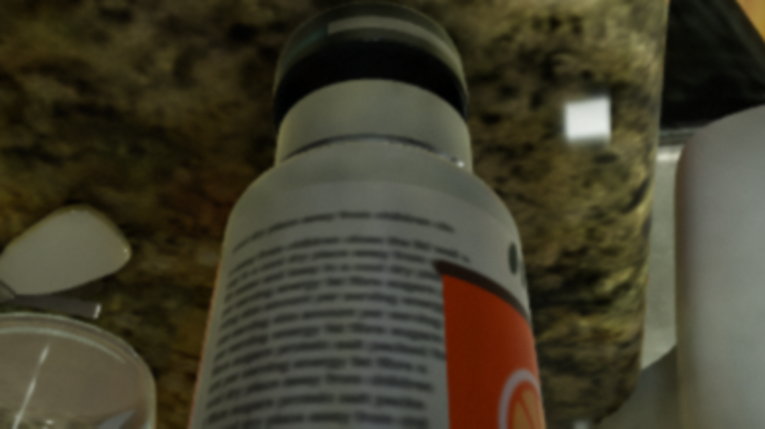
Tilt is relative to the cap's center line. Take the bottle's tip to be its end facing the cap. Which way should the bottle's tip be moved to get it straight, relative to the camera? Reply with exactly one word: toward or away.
away
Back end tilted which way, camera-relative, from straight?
Away from the camera.
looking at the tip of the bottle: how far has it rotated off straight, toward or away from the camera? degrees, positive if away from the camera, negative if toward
-6°
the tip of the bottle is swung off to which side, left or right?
right
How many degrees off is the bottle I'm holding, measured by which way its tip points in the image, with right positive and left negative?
2°
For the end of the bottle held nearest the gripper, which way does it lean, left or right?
left
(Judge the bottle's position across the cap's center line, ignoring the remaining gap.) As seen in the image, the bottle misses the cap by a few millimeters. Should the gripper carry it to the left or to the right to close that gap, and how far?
To the left, 0.7 mm
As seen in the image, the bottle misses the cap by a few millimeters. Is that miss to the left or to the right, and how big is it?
To the right, 0.7 mm
